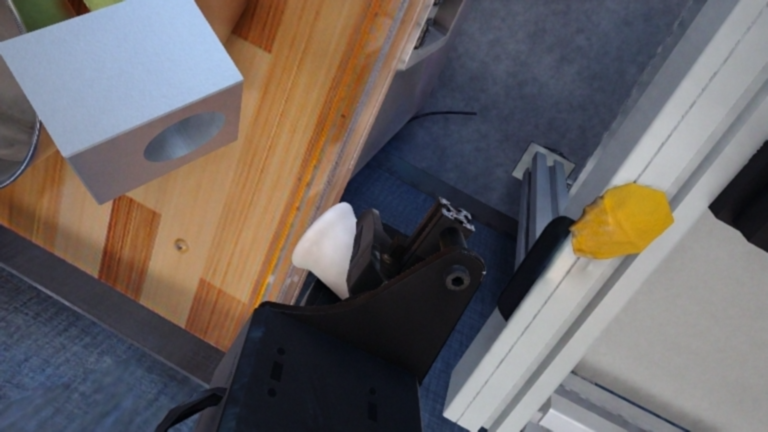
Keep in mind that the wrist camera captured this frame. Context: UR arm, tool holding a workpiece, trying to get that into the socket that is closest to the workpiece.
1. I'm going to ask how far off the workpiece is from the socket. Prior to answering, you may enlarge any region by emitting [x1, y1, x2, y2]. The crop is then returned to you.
[50, 0, 410, 360]
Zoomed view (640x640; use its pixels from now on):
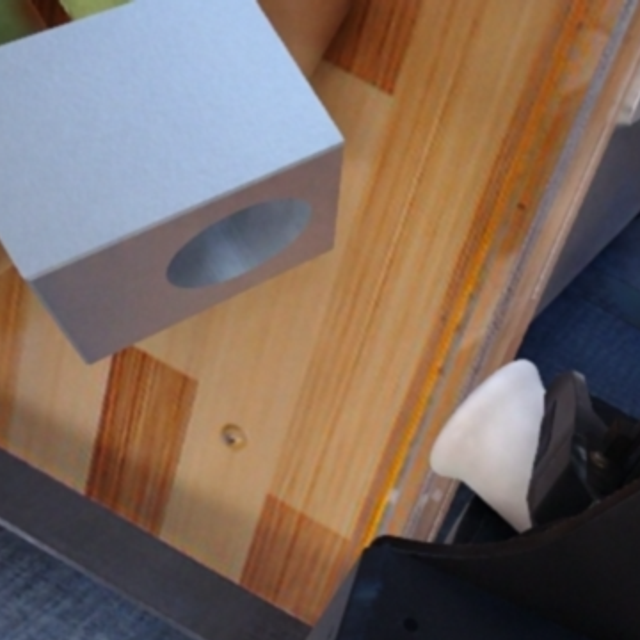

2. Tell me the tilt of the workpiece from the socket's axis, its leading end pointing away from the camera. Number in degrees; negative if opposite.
11

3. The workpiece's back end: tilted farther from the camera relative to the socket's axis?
no

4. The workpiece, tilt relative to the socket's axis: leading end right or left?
left

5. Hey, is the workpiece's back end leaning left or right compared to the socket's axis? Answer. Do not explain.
right

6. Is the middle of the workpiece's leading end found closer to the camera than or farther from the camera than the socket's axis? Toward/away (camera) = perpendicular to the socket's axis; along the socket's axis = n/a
farther

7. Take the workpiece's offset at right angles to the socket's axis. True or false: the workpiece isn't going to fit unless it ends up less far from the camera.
True

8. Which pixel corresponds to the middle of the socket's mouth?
(241, 244)

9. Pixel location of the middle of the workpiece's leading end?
(478, 412)

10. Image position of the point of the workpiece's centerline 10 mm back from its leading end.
(513, 443)

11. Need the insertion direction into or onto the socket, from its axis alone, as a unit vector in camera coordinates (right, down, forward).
[-0.54, -0.84, 0.06]

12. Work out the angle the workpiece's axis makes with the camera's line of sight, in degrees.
75 degrees

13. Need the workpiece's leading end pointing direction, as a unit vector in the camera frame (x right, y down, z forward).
[-0.75, -0.64, 0.20]

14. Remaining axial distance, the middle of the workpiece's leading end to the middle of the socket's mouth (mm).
53.2 mm

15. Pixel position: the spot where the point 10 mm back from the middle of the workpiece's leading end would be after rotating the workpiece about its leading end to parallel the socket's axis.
(504, 452)

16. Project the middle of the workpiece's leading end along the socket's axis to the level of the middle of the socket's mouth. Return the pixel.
(345, 203)

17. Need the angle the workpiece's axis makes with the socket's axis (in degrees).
18 degrees
